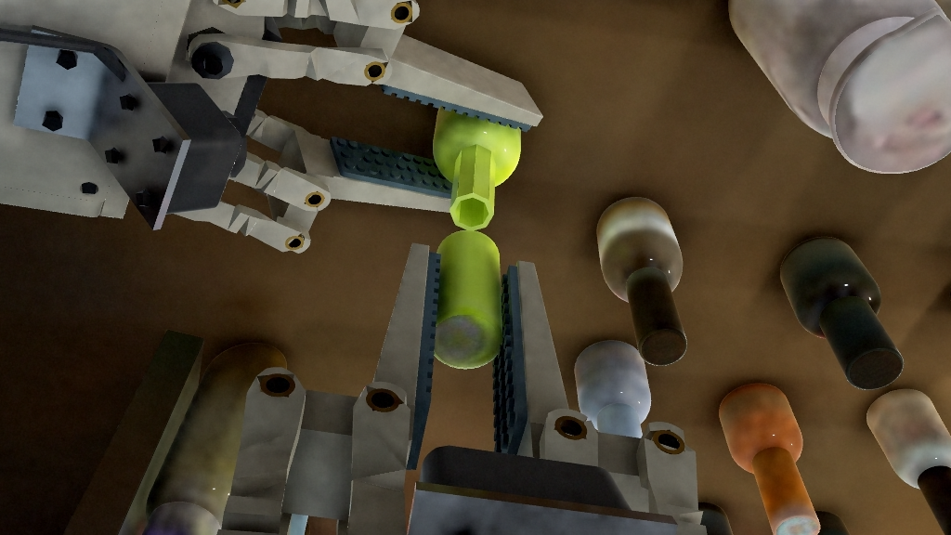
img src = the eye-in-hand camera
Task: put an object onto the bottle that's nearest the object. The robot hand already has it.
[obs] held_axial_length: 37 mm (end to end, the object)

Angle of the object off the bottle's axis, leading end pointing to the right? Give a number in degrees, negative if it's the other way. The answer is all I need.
-1

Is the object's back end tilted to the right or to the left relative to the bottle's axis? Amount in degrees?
Right, 1 degree

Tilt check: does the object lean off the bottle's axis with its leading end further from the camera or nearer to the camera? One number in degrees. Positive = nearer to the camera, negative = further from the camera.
0

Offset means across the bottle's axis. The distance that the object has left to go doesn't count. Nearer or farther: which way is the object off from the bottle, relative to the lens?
Nearer

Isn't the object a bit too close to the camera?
Yes

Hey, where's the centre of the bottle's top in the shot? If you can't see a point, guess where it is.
[471, 212]

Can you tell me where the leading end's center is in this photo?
[467, 256]

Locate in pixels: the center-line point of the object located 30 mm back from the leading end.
[465, 324]

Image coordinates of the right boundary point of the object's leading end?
[499, 257]

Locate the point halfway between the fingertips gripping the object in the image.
[466, 293]

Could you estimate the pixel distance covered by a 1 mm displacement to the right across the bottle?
3.4

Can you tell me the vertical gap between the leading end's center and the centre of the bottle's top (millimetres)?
27 mm

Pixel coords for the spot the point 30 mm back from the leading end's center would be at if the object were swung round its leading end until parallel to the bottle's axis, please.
[463, 324]

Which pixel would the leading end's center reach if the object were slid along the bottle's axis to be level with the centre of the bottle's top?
[471, 206]
